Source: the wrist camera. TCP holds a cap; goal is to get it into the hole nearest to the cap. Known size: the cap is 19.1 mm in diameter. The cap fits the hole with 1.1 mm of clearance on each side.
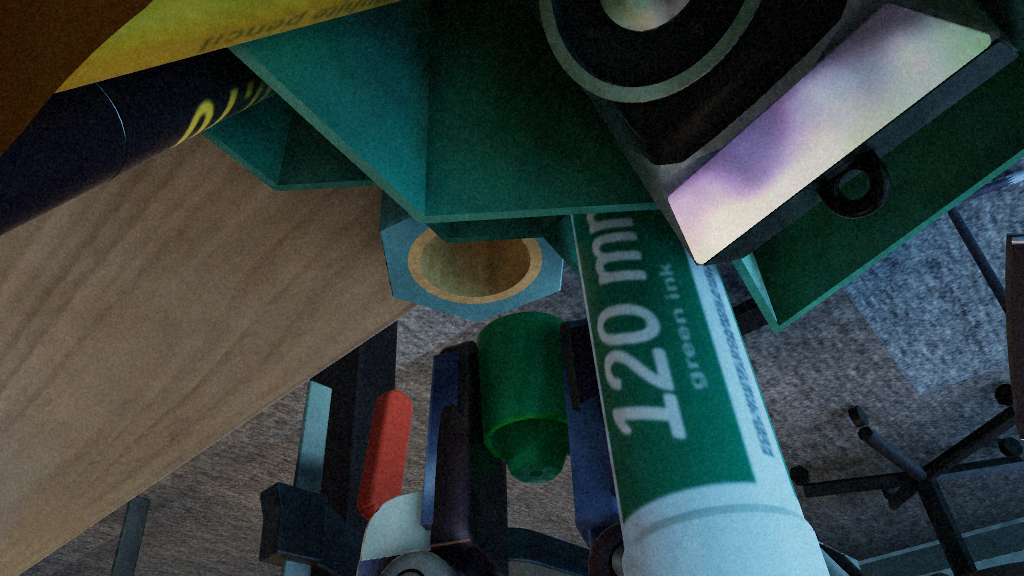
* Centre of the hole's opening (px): [475, 262]
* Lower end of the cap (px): [526, 341]
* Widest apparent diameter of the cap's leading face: 101 px
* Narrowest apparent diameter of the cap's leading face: 58 px
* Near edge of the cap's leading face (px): [526, 310]
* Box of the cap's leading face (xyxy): [476, 310, 576, 369]
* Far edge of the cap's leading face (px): [526, 369]
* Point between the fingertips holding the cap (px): [529, 359]
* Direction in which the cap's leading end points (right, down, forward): [-0.05, -0.77, 0.64]
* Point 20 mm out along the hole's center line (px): [477, 349]
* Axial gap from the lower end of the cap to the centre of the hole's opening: 13.6 mm
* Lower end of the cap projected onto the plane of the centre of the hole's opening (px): [521, 286]
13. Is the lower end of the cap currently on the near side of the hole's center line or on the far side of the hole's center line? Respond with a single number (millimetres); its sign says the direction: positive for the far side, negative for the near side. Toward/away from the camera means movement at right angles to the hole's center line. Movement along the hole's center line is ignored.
+7.9
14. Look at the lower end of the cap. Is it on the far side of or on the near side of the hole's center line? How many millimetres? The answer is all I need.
Far side, 7.9 mm
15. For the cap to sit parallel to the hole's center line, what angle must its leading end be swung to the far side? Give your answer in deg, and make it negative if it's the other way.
-1
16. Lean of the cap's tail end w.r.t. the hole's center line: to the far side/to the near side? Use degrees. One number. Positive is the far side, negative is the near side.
-1
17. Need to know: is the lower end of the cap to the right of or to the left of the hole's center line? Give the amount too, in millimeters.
Right, 8.9 mm
